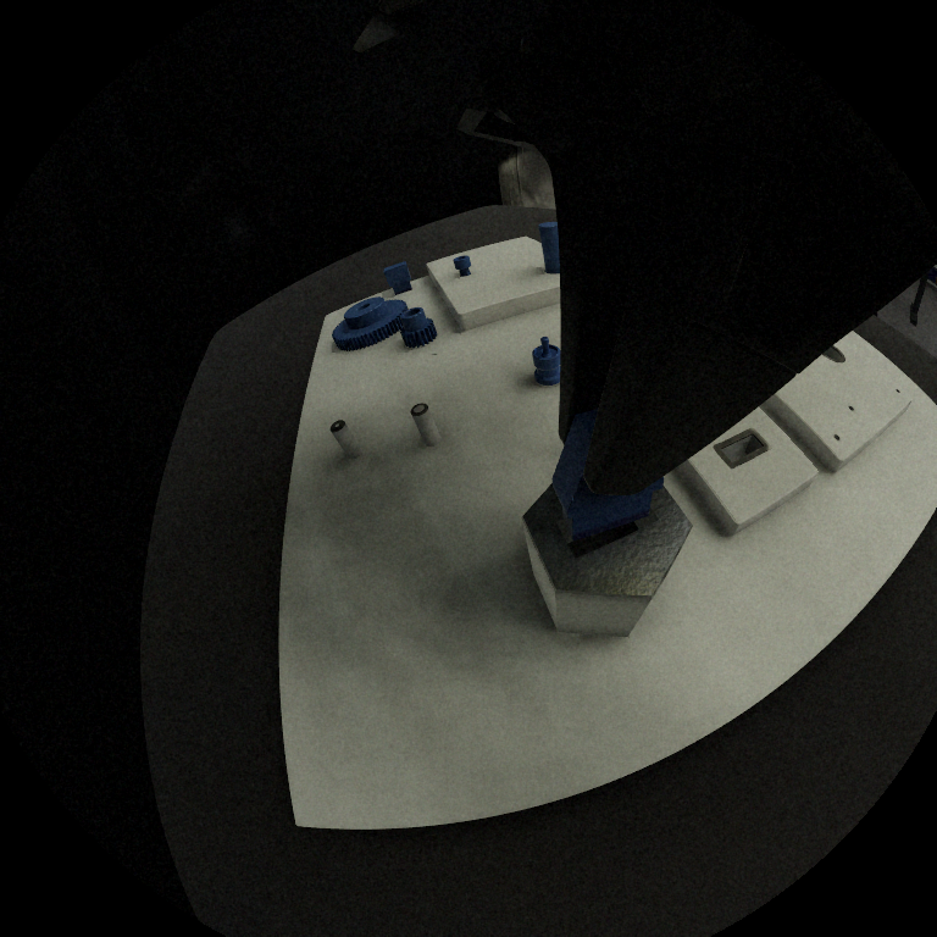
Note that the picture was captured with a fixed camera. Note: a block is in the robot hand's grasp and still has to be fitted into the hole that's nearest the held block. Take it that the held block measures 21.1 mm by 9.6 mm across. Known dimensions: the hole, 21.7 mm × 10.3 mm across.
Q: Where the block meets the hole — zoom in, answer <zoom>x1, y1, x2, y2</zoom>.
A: <zoom>490, 440, 700, 650</zoom>
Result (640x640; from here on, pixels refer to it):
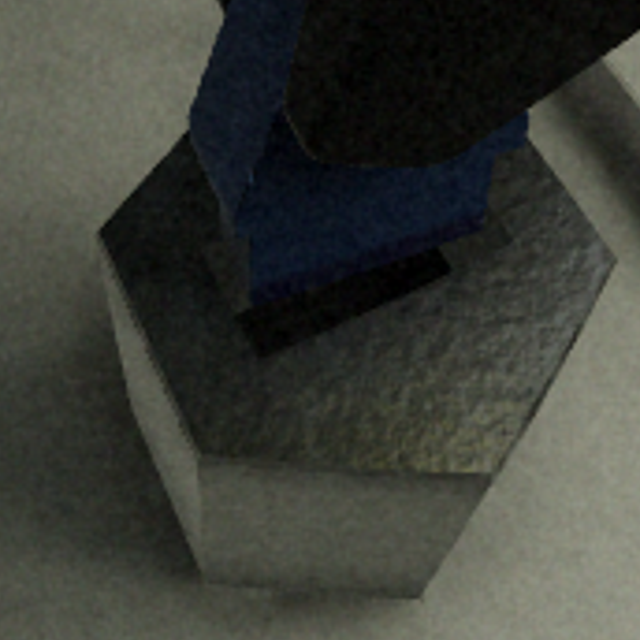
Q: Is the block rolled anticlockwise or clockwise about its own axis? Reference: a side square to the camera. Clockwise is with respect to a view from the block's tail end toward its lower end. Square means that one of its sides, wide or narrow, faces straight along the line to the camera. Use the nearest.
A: Anticlockwise
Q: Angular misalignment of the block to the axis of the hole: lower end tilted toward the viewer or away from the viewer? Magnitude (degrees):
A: 8° toward
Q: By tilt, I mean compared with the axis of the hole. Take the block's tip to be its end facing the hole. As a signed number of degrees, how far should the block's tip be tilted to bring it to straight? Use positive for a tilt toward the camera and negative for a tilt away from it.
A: -8°
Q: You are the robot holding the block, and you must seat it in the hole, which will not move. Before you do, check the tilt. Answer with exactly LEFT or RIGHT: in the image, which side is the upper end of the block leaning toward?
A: LEFT
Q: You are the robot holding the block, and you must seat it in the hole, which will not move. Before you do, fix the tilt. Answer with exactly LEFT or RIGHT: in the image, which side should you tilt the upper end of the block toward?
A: RIGHT
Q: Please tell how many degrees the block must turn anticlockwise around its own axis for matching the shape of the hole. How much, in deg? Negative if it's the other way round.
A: 5
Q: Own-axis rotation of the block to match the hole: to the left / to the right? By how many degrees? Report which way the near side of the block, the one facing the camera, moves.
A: 5° right
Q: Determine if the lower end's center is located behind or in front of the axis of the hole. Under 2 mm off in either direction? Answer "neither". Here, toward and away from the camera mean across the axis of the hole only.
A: neither
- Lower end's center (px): (353, 236)
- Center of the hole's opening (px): (359, 246)
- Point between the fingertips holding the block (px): (337, 92)
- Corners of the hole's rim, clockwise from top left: (200, 248), (445, 143), (514, 241), (257, 360)
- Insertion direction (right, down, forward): [0.23, 0.64, 0.73]
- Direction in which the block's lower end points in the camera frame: [0.23, 0.75, 0.62]
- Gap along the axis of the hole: 1.7 mm
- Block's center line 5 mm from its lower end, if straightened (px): (358, 197)
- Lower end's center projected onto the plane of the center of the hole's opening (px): (351, 248)
